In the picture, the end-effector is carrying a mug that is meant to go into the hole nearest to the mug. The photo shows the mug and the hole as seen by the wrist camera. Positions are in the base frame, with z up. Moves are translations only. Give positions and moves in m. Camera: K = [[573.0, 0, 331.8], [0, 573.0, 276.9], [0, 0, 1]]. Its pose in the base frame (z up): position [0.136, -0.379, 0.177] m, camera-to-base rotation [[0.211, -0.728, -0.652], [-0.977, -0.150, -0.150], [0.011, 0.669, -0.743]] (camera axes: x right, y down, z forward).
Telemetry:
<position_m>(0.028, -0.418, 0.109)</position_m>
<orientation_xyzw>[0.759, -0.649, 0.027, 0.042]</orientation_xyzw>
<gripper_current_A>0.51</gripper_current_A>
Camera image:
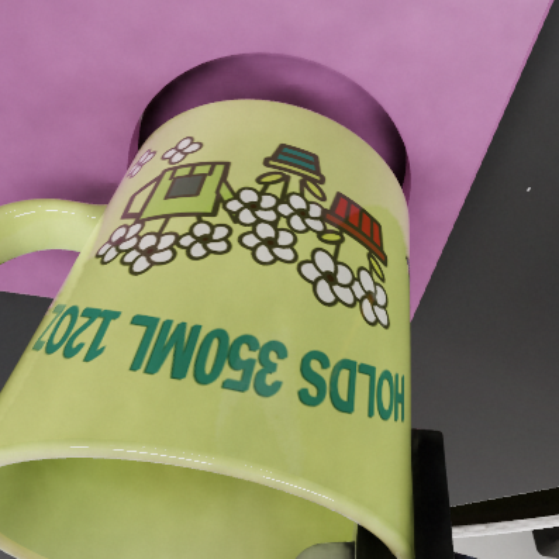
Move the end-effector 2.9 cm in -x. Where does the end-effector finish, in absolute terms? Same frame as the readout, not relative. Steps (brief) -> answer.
Now at (0.028, -0.418, 0.109)
Move by (-0.029, 0.000, 0.000)
x: 0.028 - 0.029 = -0.001
y: -0.418 + 0.000 = -0.418
z: 0.109 + 0.000 = 0.109
Answer: (-0.001, -0.418, 0.109)
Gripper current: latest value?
0.51 A
